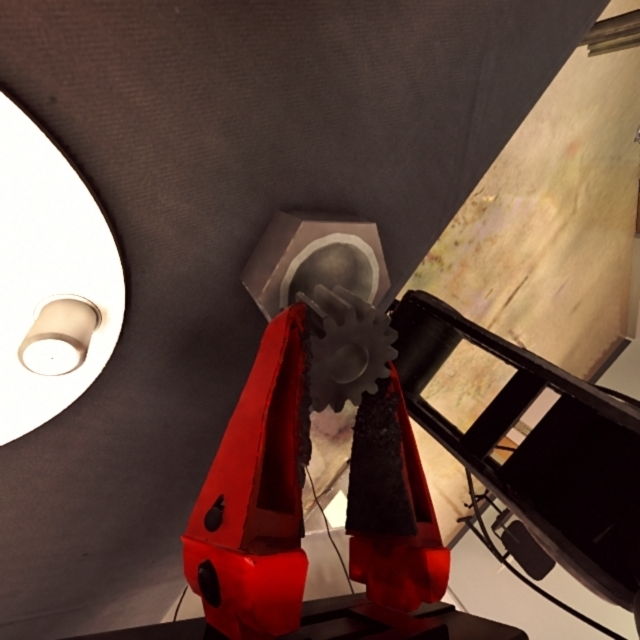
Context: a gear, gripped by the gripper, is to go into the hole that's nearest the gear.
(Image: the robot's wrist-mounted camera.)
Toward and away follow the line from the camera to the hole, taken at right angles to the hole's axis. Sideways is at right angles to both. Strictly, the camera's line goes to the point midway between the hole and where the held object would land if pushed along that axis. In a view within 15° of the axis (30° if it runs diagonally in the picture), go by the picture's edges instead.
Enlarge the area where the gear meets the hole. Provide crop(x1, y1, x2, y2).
crop(120, 180, 390, 450)
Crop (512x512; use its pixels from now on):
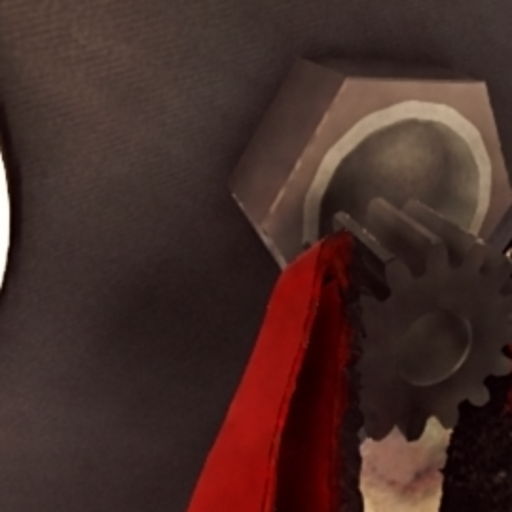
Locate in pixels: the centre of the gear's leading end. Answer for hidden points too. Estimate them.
(378, 289)
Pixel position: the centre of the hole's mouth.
(404, 212)
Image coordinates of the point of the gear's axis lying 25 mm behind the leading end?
(434, 348)
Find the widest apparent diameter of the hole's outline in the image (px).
189 px
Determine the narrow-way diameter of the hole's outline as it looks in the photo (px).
146 px
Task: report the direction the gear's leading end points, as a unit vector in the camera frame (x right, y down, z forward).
[-0.41, -0.39, 0.83]
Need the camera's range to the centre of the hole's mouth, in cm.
12.6 cm
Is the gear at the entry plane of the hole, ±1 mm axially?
no
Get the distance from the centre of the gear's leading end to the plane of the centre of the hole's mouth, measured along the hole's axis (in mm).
9.9 mm
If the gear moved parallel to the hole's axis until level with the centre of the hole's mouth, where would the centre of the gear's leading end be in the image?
(357, 269)
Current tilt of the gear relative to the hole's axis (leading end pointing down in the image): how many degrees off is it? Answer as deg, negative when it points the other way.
0
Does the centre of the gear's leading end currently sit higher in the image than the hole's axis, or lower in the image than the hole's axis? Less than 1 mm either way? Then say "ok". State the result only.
lower
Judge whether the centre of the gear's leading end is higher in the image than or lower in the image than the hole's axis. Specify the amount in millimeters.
lower, 17.0 mm
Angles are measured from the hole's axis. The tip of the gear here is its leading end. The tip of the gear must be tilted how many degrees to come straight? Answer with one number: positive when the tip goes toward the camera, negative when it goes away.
+7°
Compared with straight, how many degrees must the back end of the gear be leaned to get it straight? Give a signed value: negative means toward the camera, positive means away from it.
+7°
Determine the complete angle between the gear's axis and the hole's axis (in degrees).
7 degrees
